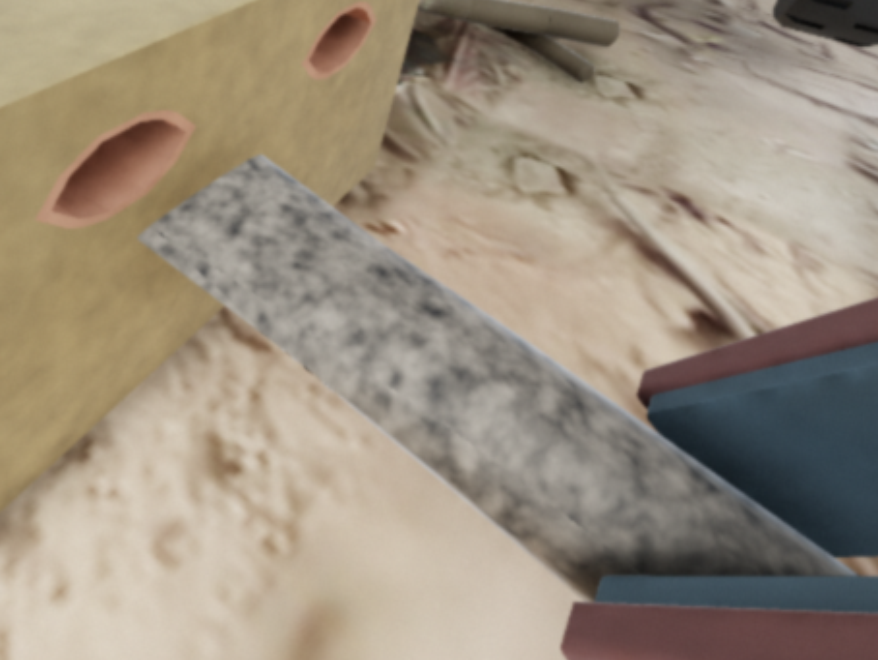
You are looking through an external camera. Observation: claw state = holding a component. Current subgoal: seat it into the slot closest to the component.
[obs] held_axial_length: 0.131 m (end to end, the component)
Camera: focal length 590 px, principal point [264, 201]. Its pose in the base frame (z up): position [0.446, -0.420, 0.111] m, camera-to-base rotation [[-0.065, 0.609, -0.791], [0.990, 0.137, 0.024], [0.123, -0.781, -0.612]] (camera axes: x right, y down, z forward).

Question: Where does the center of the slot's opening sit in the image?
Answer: [124, 167]
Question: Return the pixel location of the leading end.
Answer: [204, 191]
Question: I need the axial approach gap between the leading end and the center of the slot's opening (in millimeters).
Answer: 15.1 mm
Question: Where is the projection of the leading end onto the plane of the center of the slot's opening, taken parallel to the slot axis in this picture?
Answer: [124, 144]
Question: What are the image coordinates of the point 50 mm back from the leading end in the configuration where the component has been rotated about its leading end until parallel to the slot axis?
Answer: [594, 418]
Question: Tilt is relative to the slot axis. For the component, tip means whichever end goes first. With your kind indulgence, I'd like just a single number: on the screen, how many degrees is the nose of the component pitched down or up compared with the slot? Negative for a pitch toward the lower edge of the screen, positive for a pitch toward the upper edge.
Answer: +7°
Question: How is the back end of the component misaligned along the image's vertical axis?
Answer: Tilted down
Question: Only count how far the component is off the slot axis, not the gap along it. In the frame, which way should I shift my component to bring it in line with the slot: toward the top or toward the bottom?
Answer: bottom
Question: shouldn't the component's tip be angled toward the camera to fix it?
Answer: no
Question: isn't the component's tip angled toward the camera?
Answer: yes
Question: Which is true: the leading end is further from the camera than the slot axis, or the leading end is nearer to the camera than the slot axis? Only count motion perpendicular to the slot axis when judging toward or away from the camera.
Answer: nearer
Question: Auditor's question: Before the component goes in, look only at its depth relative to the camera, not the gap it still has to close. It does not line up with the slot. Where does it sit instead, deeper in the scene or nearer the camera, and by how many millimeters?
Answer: Nearer the camera, 2.9 mm
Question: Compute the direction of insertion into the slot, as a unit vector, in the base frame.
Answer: [-0.54, -0.84, 0.00]
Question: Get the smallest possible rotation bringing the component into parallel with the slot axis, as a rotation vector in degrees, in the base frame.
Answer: [8, -5, 1]
